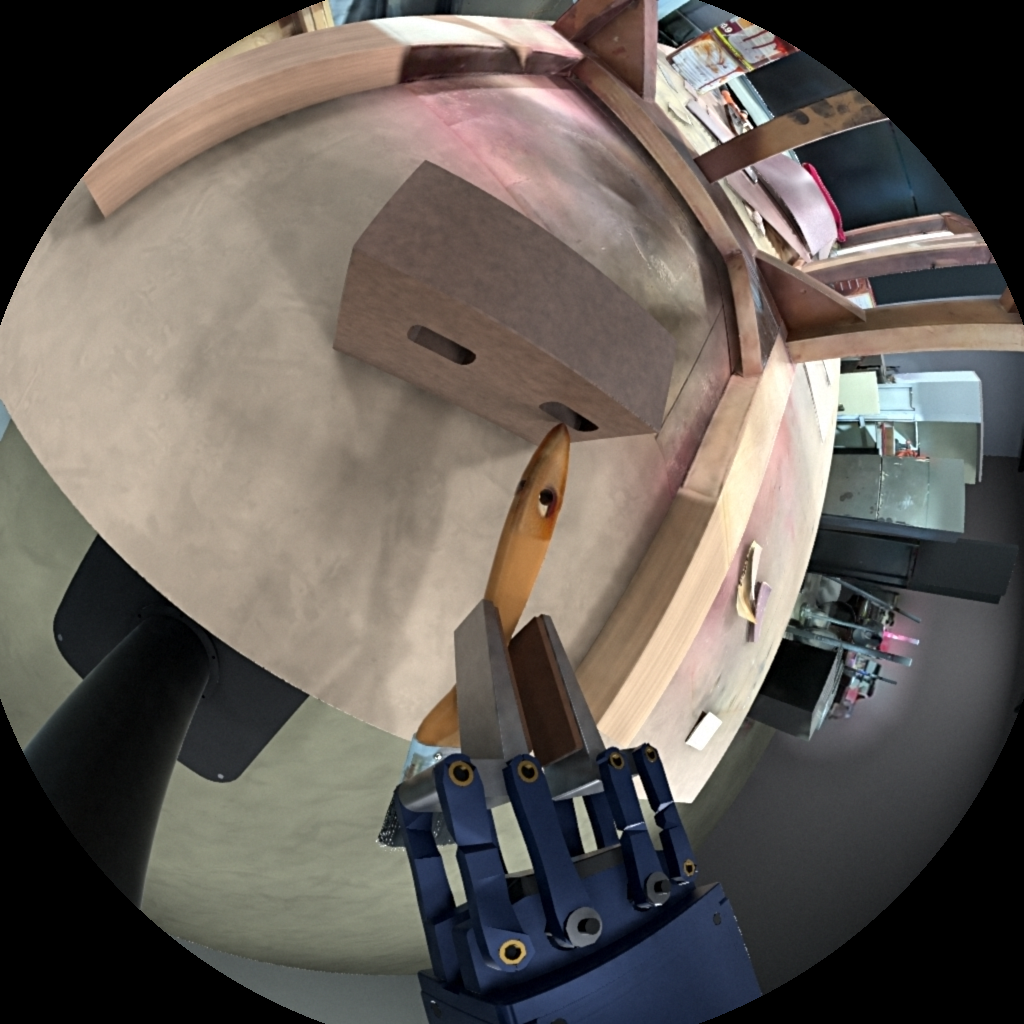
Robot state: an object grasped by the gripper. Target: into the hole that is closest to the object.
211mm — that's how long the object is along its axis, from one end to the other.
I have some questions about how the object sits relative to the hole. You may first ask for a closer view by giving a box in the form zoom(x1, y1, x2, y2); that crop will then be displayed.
zoom(490, 350, 700, 560)
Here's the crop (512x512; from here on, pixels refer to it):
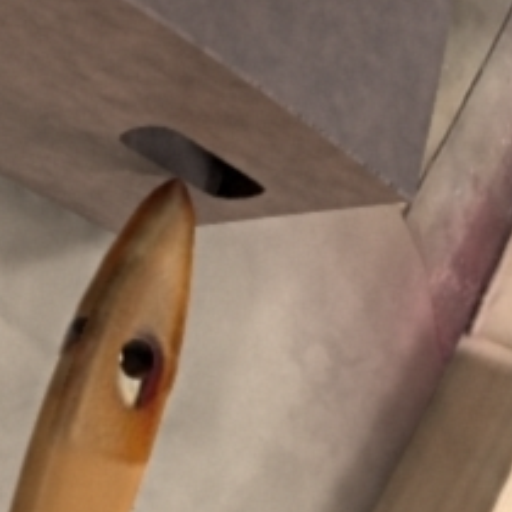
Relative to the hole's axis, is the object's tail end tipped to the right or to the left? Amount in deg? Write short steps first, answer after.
Leading end at (177, 179)
50 mm back along its center line: (85, 465)
If it were straight, that would be at (84, 464)
The difference has a component of 0.4 px to the right
At about 6.31 px/mm, that's 0.4 / 6.31 = 0.1 mm
Its tail end leans asin(0.1 / 50) = 0° that way
Final answer: 0 degrees
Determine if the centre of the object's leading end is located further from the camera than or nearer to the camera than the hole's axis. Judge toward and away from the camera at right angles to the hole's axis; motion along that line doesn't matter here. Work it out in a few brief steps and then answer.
Leading end at (177, 179), hole at (192, 164)
Gap along the axis ≈ 0.7 mm
Pushed straight in, it lands at (178, 176)
Its miss has a component of 15.4 px further from the camera
Scale that way ≈ 2.22 px/mm
Offset = 15.4 / 2.22 = 6.9 mm
Final answer: further
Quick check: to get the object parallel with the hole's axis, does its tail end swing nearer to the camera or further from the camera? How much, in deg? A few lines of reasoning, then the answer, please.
If it were straight, the object would be seen about 69° from end-on
It's seen about 69° from end-on
Its tail end leans 69 - 69 = 0°
Final answer: 0 degrees
